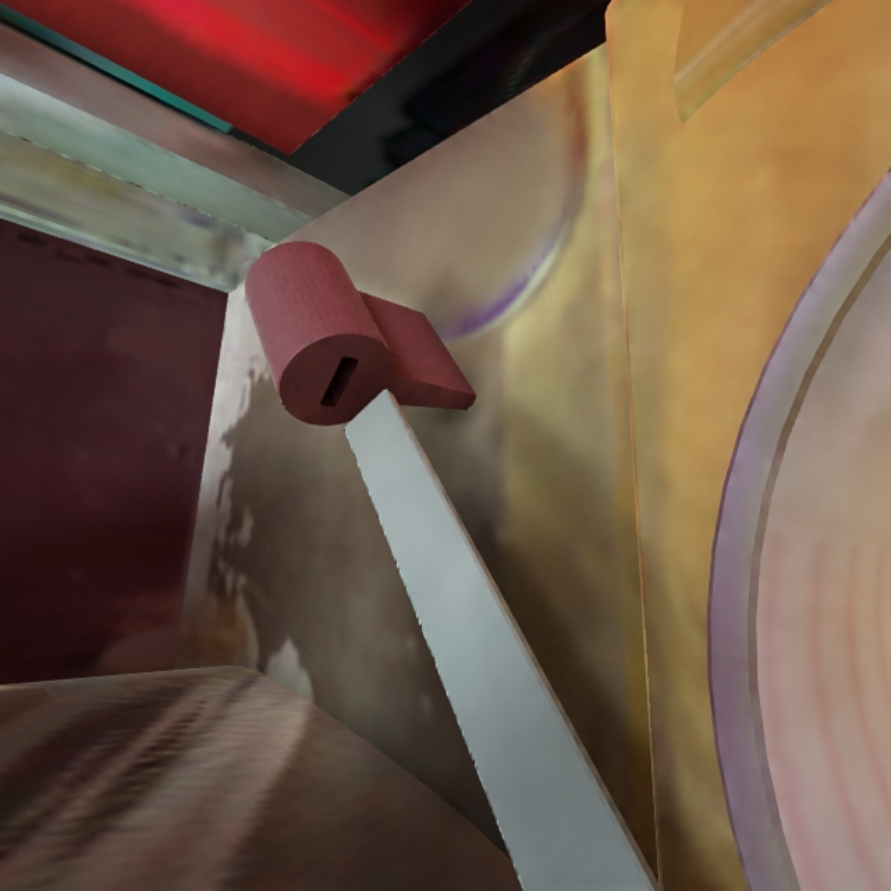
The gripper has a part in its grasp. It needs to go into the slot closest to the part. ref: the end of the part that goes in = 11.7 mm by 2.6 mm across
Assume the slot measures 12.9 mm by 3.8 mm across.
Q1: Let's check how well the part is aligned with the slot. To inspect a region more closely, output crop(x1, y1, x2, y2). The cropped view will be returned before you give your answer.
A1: crop(230, 330, 520, 620)
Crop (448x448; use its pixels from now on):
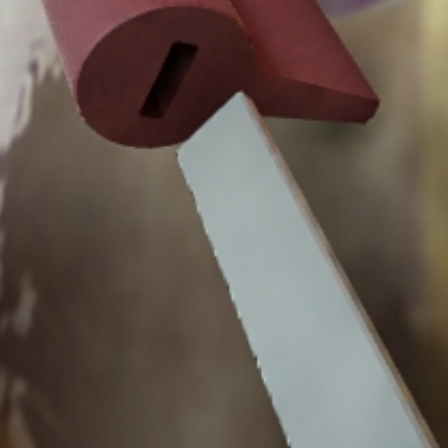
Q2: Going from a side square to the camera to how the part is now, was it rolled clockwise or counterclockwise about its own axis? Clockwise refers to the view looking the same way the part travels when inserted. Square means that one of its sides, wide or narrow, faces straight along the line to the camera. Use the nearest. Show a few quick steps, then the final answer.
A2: Across its leading end, its midline runs from (180, 156) to (246, 94)
Square to the camera, that would run from (170, 144) to (255, 106)
So it's rolled about 23° counterclockwise
So: counterclockwise
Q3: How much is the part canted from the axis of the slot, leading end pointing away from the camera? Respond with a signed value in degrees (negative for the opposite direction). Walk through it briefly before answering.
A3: Leading end at (213, 125)
30 mm back along its center line: (284, 282)
If it were straight, that would be at (299, 313)
The difference has a component of 29.7 px towards the camera
At about 5.06 px/mm, that's 29.7 / 5.06 = 5.9 mm
Its back end leans asin(5.9 / 30) = 11° that way, so its leading end points away from the camera
So: +11
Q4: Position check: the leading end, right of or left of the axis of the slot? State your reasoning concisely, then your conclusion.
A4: Leading end at (213, 125), slot at (168, 81)
Gap along the axis ≈ 10.6 mm
Pushed straight in, it lands at (188, 72)
Its miss has a component of 22.1 px right
Scale that way ≈ 7.56 px/mm
Offset = 22.1 / 7.56 = 2.9 mm
So: right
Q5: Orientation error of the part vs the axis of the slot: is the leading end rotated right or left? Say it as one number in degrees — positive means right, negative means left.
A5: 0
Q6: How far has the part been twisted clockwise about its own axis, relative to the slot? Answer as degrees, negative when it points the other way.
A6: +24
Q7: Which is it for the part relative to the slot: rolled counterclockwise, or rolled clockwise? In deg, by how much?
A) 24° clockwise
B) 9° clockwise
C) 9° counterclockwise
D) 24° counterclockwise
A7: A
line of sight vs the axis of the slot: 43°
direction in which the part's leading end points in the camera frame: [-0.34, -0.57, 0.75]
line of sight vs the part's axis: 36°
